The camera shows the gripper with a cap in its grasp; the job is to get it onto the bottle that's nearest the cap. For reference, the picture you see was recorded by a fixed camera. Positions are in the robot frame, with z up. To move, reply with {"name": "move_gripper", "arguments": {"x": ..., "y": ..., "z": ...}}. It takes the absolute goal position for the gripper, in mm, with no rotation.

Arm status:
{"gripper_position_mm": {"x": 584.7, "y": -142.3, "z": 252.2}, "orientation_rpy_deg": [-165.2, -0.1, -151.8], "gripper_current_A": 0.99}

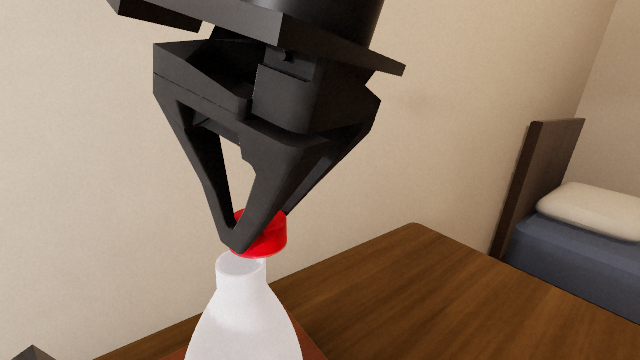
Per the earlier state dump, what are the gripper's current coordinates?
{"x": 584.7, "y": -142.3, "z": 252.2}

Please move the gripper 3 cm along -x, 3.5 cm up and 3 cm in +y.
{"name": "move_gripper", "arguments": {"x": 554.7, "y": -112.3, "z": 287.2}}
